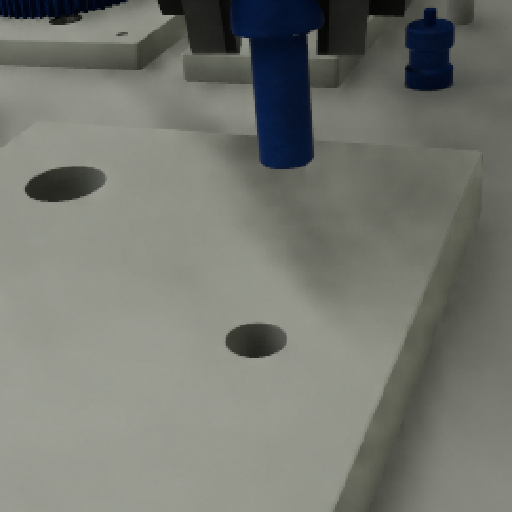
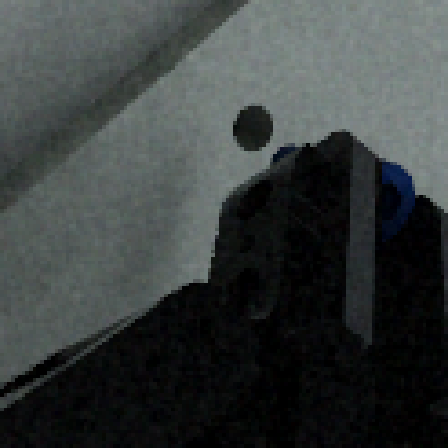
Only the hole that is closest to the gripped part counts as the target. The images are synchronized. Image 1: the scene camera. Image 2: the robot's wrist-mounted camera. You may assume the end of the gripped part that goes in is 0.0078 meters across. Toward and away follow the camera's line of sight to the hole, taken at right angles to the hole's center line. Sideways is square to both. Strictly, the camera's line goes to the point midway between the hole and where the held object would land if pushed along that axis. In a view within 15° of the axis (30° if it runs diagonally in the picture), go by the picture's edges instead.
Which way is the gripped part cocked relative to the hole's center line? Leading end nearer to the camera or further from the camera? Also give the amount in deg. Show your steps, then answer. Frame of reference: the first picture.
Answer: If it were straight, the gripped part would be seen about 66° from end-on
It's seen about 71° from end-on
Its back end leans 71 - 66 = 5° further from the camera, so its leading end points nearer to the camera
Answer: 5 deg nearer

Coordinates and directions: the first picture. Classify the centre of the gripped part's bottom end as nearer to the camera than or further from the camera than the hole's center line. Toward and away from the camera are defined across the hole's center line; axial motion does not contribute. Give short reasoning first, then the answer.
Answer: The first picture: leading end at (286, 161), hole at (256, 338)
The second picture: leading end at (287, 166), hole at (253, 128)
Let g be the gap along the axis, d the offset away from the first picture's camera, and s the offset to the right in the first picture
s ≈ 6.0 mm
In the first picture it looks 24.8 mm out along the axis: 0.83 g + 0.56 d - 0.01 s = 24.8
In the second picture it looks 5.3 mm across the axis (down is positive): 0.94 d - 0.34 s = 5.3
Solving: g = 24.7 mm, d = 7.8 mm
Answer: further

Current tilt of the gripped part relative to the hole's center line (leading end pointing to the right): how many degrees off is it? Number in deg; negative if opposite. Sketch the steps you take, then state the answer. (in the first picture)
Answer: Leading end at (286, 161)
20 mm back along its center line: (277, 20)
If it were straight, that would be at (279, 23)
The difference has a component of 1.8 px to the left
At about 7.58 px/mm, that's 1.8 / 7.58 = 0.2 mm
Its back end leans asin(0.2 / 20) = 1° that way, so its leading end points to the right
Answer: 1

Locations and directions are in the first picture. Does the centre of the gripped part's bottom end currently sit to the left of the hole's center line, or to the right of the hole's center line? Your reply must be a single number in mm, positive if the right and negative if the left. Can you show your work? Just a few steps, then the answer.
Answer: Leading end at (286, 161), hole at (256, 338)
Gap along the axis ≈ 24.8 mm
Pushed straight in, it lands at (294, 308)
Its miss has a component of 40.1 px to the right
Scale that way ≈ 6.68 px/mm
Offset = 40.1 / 6.68 = 6.0 mm
Answer: 6.0

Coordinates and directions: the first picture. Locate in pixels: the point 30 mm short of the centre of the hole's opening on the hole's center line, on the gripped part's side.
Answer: (242, 152)

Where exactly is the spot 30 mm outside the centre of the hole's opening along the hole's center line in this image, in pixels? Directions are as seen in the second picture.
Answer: (349, 145)

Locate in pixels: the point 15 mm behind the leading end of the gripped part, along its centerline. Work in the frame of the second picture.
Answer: (338, 186)

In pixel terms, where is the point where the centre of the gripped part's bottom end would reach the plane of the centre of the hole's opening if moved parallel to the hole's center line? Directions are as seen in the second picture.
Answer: (212, 148)

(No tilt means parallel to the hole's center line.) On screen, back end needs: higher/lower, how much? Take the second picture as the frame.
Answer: Higher, 5°

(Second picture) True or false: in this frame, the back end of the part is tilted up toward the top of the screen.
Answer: False
